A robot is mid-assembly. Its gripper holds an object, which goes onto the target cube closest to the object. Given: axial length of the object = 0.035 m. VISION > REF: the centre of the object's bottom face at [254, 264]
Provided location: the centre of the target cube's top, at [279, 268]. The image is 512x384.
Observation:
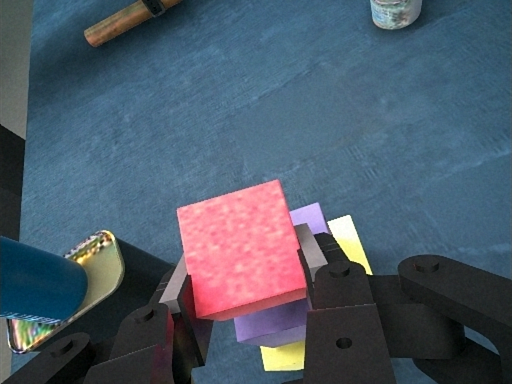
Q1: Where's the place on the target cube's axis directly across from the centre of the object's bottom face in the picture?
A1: [268, 258]
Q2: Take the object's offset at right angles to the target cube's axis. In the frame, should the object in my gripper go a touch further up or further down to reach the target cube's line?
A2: up
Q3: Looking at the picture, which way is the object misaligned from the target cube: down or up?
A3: Down
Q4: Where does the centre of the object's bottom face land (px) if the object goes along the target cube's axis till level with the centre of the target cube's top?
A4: [267, 273]
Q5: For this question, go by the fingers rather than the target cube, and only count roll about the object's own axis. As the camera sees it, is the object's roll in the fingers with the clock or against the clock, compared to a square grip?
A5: against the clock
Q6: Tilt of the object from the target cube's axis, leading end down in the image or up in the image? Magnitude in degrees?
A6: 6 deg up
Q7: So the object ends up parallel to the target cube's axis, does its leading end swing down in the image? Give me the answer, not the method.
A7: yes
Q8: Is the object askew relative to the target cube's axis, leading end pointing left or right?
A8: left
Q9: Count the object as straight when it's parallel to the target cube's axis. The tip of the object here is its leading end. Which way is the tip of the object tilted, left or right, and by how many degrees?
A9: Left, 12 degrees
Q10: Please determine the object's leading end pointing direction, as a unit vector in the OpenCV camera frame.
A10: [0.13, 0.37, 0.92]
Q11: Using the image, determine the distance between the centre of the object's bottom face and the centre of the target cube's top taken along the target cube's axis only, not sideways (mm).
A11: 16.4
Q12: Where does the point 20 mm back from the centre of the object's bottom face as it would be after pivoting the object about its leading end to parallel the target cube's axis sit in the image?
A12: [235, 249]
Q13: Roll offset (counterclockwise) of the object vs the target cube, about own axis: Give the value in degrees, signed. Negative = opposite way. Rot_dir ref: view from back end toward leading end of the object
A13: 2
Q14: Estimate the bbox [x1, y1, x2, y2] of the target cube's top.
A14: [220, 200, 355, 343]
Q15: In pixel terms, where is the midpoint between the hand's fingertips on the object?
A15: [252, 268]
